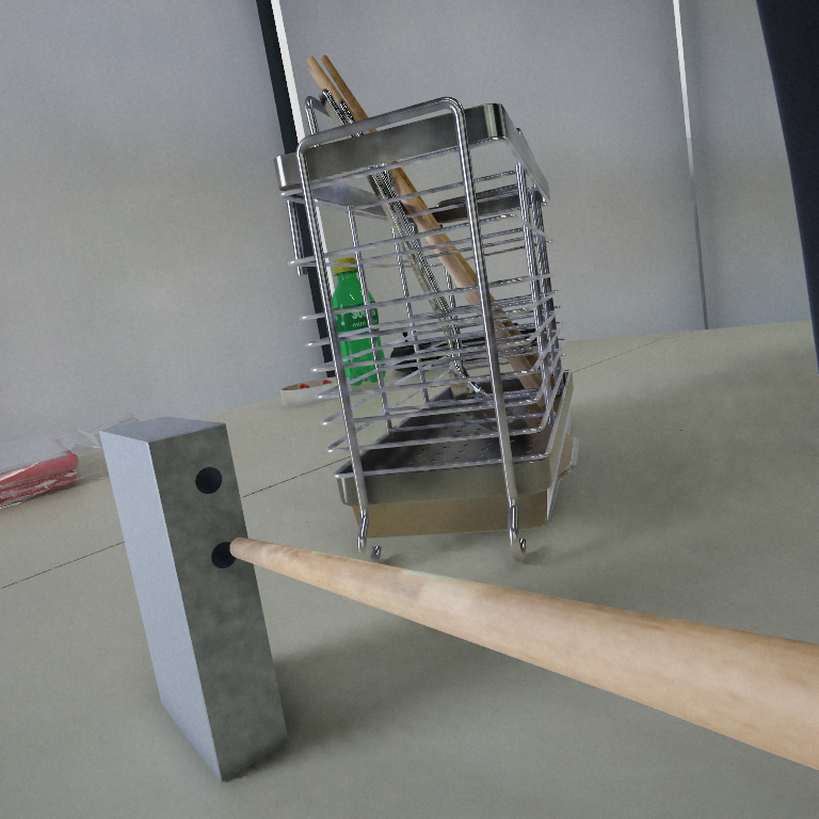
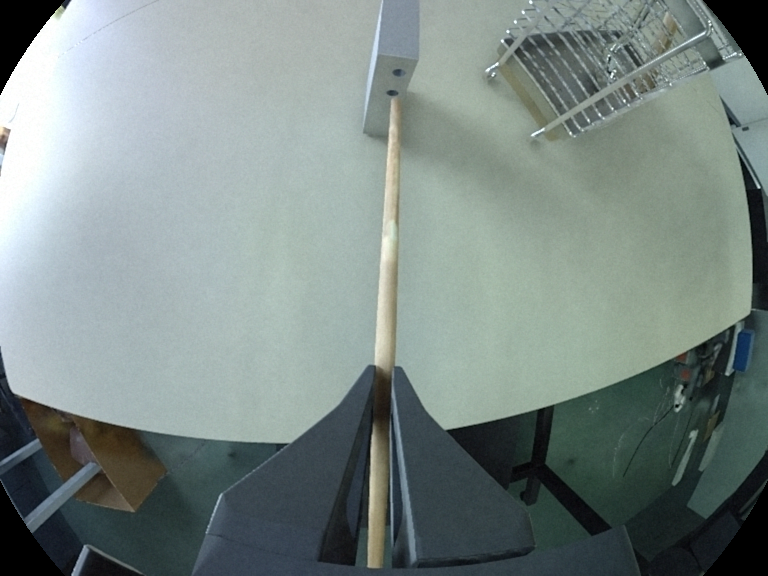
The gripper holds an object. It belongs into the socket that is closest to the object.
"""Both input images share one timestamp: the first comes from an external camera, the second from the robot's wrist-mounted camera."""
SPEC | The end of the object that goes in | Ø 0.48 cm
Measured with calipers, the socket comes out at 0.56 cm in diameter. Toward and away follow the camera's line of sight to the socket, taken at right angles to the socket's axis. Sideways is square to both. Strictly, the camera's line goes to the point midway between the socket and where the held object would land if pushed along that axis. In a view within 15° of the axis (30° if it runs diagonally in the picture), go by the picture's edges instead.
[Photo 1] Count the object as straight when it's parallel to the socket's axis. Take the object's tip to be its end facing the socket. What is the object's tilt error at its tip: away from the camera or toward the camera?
The tip is off by 4° away from the camera.
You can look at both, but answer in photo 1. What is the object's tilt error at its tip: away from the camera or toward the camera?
The tip is off by 4° away from the camera.
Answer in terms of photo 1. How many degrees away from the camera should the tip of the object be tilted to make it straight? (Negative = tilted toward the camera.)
-4°
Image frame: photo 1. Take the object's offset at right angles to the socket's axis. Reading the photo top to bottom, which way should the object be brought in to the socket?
Toward the bottom
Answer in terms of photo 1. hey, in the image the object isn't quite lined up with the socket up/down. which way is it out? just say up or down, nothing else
up
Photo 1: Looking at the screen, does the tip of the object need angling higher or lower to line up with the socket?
Higher
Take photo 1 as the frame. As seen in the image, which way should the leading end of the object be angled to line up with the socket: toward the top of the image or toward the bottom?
top
